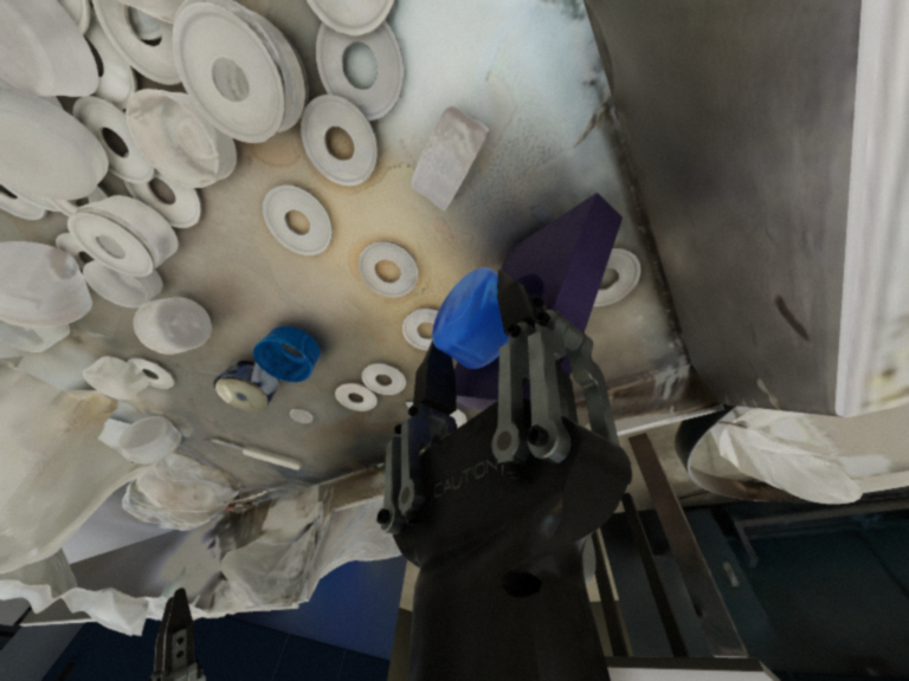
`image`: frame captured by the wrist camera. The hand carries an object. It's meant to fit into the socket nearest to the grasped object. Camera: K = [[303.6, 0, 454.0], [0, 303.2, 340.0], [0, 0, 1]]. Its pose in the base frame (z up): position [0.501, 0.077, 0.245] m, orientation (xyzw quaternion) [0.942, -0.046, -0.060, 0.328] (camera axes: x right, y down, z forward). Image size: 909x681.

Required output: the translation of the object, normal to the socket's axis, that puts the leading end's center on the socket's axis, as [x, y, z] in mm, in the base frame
[7.1, 7.7, -5.9]
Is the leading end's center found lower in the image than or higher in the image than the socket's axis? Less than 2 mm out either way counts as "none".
lower
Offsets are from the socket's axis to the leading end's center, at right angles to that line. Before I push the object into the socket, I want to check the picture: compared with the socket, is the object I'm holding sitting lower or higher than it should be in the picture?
lower
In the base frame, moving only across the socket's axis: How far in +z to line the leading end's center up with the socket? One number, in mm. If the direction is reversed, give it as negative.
-5.9
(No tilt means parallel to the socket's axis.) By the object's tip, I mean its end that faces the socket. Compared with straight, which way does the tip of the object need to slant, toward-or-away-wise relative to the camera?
Toward the camera
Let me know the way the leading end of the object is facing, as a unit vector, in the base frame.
[0.68, -0.73, -0.11]
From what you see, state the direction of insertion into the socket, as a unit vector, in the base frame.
[0.73, -0.68, 0.00]
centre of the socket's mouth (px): (507, 314)
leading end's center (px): (489, 326)
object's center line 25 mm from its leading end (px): (458, 305)
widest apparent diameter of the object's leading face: 95 px
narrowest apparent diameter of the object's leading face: 48 px
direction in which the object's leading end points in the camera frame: [0.77, 0.47, 0.44]
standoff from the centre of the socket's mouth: 5.5 mm
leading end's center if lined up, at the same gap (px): (500, 310)
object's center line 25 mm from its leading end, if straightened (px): (456, 304)
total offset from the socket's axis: 12.0 mm
